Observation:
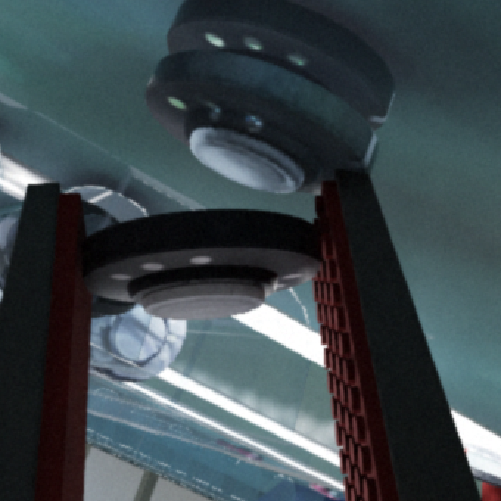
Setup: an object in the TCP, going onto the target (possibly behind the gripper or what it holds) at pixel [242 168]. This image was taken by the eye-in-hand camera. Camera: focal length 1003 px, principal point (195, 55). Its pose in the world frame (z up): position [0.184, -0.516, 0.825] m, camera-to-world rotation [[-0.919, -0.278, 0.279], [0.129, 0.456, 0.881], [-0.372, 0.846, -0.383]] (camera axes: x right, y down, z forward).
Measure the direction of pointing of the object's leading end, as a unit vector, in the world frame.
[0.43, -0.05, -0.90]

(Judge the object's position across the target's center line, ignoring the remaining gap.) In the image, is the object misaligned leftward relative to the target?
Yes

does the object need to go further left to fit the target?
no

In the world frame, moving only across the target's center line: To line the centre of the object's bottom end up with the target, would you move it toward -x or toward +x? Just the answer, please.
-x

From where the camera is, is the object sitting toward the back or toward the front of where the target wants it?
back

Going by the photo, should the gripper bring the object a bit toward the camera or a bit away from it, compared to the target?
A bit toward the camera, 4.9 mm.

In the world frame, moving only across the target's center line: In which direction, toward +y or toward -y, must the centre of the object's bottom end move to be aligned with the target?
-y

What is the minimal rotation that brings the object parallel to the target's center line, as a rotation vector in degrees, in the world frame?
[3, 25, 0]

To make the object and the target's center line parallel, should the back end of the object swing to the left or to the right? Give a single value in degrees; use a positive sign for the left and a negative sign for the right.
25

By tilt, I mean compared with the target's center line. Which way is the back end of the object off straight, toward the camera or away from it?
Toward the camera, by 3°.

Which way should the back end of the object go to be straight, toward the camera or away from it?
Away from the camera, by 3°.

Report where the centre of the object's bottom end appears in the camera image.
(200, 243)

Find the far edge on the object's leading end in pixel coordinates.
(191, 271)

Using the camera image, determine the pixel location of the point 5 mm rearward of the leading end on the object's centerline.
(202, 276)

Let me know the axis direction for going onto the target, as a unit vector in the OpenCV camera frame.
[0.37, -0.85, 0.38]

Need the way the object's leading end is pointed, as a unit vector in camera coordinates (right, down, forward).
[-0.06, -0.90, 0.42]

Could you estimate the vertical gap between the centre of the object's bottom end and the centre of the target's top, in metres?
0.0119

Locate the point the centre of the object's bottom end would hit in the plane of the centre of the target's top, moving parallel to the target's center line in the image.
(228, 172)
